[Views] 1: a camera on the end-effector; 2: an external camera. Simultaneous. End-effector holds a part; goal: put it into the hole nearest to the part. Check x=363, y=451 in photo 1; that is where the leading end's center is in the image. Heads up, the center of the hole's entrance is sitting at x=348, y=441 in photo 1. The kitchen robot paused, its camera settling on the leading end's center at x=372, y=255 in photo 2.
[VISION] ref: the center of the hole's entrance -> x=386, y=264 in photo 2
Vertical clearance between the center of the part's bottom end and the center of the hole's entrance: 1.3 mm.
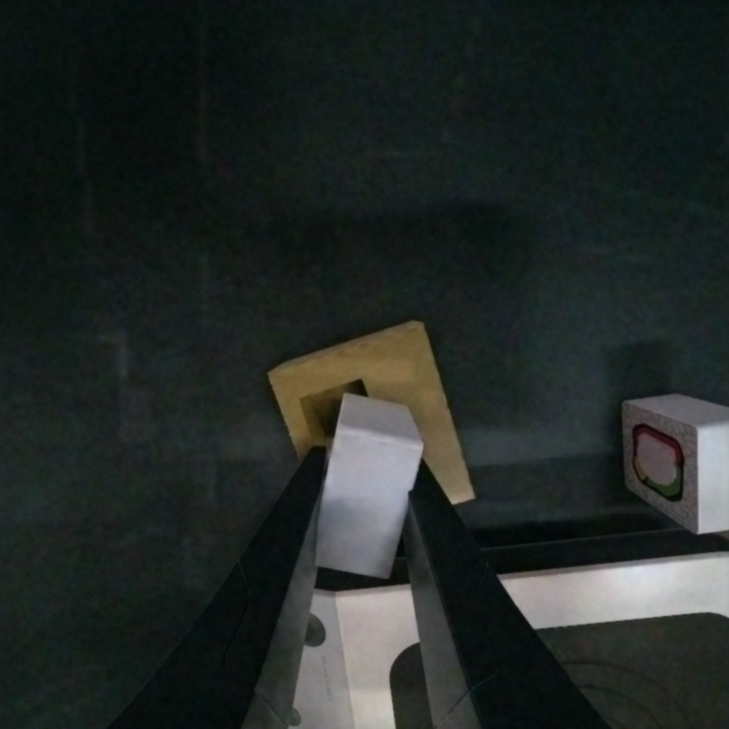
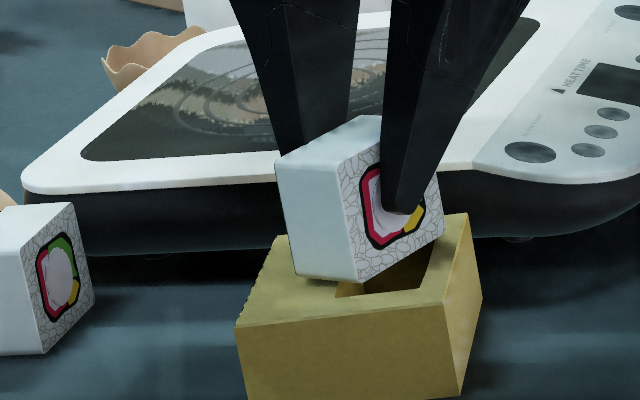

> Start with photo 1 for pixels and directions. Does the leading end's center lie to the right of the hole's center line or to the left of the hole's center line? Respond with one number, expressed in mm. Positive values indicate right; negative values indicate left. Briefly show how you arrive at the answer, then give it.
Leading end at x=363, y=451, hole at x=348, y=441
Gap along the axis ≈ 1.3 mm
Pushed straight in, it lands at x=363, y=449
Its miss has a component of 15.6 px right
Scale that way ≈ 3.11 px/mm
Offset = 15.6 / 3.11 = 5.0 mm
=> 5.0
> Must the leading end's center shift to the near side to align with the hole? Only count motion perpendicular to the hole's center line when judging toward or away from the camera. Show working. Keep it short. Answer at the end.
Photo 1: leading end at x=363, y=451, hole at x=348, y=441
Photo 2: leading end at x=372, y=255, hole at x=386, y=264
Let g be the gap along the axis, d the offset away from photo 1's camera, and s the offset to the right in photo 1
s ≈ 5.0 mm
In photo 1 it looks 2.3 mm out along the axis: 0.37 g + 0.93 d - 0.06 s = 2.3
In photo 2 it looks 2.9 mm out along the axis: 0.94 g + 0.29 d + 0.19 s = 2.9
Solving: g = 1.4 mm, d = 2.2 mm
=> Yes
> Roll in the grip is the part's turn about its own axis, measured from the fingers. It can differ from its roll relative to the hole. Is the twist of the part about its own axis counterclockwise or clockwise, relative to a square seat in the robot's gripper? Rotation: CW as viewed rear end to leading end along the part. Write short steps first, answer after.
Across its leading end, its midline runs from x=332, y=445 to x=394, y=457
Square in the fingers, that would run from x=332, y=451 to x=395, y=451
So it's rolled about 12° clockwise
=> Clockwise
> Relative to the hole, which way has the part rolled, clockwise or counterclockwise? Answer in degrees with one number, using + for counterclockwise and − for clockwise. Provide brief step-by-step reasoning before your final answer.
Across its leading end, its midline runs from x=332, y=445 to x=394, y=457
Matched to the hole, that would run from x=333, y=460 to x=393, y=442
So it's rolled about 30° clockwise
=> -30
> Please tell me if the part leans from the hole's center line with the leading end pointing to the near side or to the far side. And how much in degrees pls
1° to the near side
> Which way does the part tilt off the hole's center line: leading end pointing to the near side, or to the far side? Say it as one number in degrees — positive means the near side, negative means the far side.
1
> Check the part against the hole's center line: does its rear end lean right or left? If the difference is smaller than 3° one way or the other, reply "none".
none
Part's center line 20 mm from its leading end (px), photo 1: x=363, y=483
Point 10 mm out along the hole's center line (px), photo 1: x=346, y=454
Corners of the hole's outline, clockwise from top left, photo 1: x=297, y=398, x=362, y=377, x=397, y=483, x=334, y=502
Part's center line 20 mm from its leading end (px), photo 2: x=357, y=179
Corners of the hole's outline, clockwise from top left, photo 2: x=353, y=243, x=437, y=232, x=421, y=288, x=332, y=298
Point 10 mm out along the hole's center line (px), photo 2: x=379, y=227
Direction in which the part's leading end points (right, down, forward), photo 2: [0.18, 0.94, 0.30]
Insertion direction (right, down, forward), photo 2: [0.18, 0.93, 0.32]
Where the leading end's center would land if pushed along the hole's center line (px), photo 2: x=373, y=260
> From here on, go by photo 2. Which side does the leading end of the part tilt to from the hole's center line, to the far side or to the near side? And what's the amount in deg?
1° to the near side
